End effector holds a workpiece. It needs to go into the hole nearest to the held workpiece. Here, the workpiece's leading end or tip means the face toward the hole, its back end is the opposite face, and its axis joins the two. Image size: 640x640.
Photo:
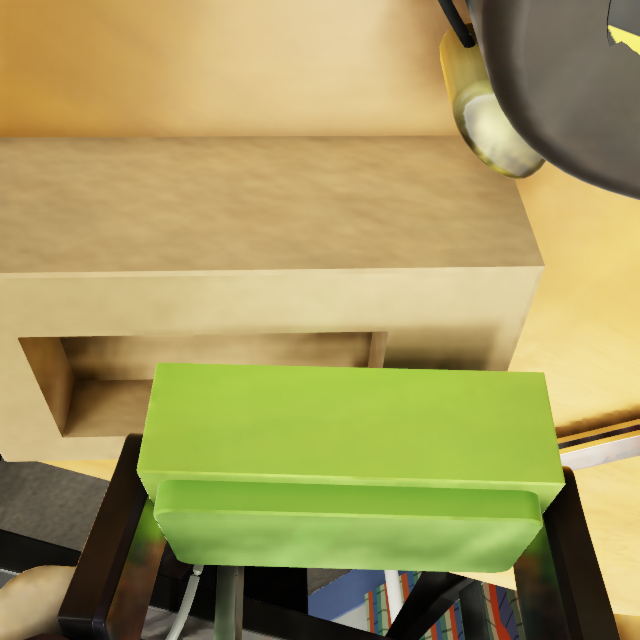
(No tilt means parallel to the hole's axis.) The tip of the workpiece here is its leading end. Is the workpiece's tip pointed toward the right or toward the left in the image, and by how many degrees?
Toward the right, 4°
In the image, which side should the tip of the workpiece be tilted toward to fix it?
Left
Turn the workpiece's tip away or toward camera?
away
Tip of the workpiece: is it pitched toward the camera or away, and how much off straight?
Toward, 6°
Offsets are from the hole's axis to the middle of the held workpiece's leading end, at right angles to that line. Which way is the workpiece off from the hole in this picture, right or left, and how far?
Right, 24.8 mm
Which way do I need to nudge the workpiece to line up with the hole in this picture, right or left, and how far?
Left, 24.8 mm
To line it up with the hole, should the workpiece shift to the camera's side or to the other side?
the other side
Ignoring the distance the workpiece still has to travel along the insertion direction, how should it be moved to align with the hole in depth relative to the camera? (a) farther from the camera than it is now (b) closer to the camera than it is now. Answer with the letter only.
a
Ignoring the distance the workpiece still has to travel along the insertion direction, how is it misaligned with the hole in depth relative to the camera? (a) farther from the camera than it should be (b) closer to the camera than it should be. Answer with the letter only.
b
